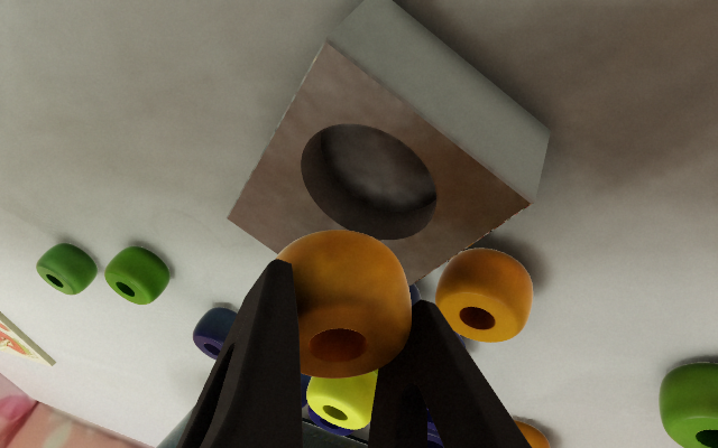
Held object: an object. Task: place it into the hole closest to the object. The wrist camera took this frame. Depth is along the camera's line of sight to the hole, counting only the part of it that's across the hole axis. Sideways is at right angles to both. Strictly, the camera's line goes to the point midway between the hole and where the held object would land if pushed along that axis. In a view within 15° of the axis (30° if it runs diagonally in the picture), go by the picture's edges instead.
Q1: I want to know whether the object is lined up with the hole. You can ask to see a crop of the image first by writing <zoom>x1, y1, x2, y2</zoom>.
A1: <zoom>80, 0, 490, 410</zoom>
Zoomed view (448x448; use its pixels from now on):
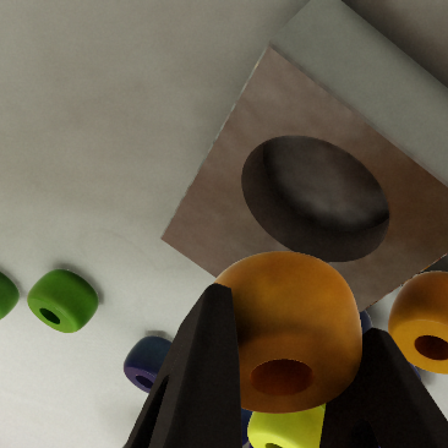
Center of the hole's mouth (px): (312,204)
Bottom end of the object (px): (279,294)
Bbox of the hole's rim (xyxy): [241, 135, 389, 262]
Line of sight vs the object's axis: 48°
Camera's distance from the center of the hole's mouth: 11.2 cm
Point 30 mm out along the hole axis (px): (249,308)
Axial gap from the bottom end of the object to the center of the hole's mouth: 21.8 mm
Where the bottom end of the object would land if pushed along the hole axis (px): (320,222)
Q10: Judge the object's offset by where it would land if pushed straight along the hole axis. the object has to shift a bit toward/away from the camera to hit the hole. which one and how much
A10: toward, 3.7 mm
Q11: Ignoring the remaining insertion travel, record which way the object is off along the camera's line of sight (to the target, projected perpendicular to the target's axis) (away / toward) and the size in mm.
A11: Away, 3.7 mm
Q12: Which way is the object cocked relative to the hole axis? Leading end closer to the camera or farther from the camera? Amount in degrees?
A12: 12° farther
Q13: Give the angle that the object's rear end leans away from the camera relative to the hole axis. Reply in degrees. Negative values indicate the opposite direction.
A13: -12
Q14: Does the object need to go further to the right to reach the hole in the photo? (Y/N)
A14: N
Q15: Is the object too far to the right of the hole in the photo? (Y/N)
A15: Y
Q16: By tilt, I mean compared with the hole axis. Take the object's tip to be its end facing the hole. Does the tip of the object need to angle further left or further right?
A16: Further right
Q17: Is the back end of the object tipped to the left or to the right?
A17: right
